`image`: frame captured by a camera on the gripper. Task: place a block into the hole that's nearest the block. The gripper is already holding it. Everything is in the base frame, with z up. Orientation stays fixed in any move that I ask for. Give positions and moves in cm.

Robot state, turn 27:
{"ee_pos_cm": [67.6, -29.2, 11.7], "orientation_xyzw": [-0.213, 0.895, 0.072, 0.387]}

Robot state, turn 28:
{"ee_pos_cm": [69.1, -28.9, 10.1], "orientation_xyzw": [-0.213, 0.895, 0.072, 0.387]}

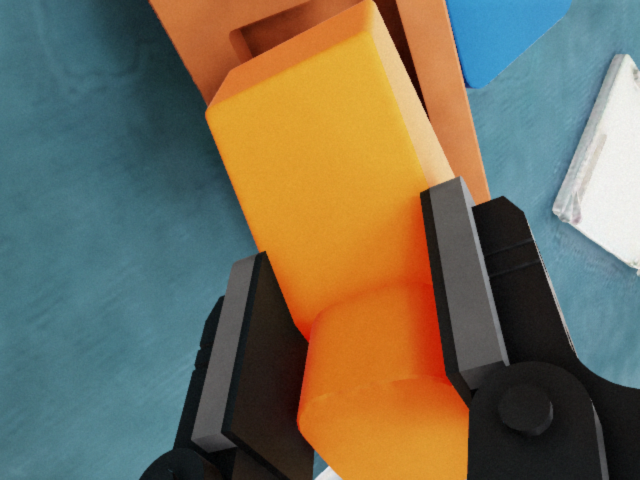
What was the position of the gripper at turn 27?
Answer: [67.6, -29.2, 11.7]
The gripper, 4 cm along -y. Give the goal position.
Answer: [69.1, -32.9, 10.1]
